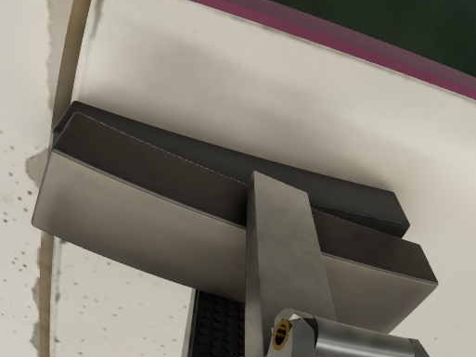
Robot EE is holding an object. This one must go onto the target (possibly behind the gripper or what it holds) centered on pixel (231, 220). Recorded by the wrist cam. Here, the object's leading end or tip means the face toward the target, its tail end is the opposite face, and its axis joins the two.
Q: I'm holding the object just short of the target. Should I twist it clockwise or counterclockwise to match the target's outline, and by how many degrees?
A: Counterclockwise, 7.6 degrees.

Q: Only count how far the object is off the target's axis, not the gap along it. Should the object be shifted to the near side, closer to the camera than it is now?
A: No

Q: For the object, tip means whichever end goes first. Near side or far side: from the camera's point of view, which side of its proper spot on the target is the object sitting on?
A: Near side

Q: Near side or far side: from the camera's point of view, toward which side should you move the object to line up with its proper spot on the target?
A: Far side

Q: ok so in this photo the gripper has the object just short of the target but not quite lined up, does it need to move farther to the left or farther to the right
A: farther to the left
